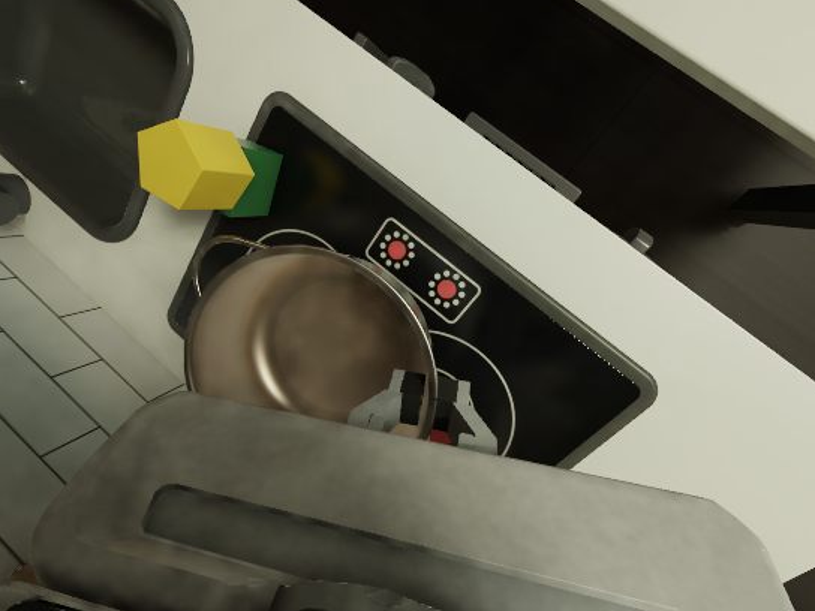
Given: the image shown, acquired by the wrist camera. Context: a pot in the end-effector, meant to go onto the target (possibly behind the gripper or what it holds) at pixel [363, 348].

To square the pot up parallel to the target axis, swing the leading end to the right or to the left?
Right
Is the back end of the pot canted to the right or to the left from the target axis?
Right
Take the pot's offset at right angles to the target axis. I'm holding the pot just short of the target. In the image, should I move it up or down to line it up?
down
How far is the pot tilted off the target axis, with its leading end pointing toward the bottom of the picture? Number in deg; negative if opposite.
2
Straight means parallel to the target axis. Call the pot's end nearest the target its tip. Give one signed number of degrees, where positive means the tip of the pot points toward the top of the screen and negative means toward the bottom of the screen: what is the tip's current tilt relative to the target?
-2
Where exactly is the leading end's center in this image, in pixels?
[338, 348]
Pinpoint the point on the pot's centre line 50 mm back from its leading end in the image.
[303, 380]
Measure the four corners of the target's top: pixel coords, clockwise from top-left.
[274, 101], [646, 391], [439, 560], [172, 319]
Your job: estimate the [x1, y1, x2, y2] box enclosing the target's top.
[172, 101, 646, 560]
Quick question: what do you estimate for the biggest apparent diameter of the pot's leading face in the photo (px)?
165 px
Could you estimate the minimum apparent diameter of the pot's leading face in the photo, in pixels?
149 px
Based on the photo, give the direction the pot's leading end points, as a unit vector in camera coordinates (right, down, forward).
[0.24, -0.23, 0.94]
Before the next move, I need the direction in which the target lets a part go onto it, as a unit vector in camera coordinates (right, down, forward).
[0.36, -0.26, 0.90]
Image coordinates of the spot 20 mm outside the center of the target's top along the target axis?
[350, 358]
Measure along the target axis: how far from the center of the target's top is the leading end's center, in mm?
34.0 mm
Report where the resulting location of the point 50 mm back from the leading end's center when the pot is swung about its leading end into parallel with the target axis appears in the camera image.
[291, 382]
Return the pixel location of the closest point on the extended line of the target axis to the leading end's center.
[340, 367]
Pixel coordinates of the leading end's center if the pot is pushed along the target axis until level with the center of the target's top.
[361, 331]
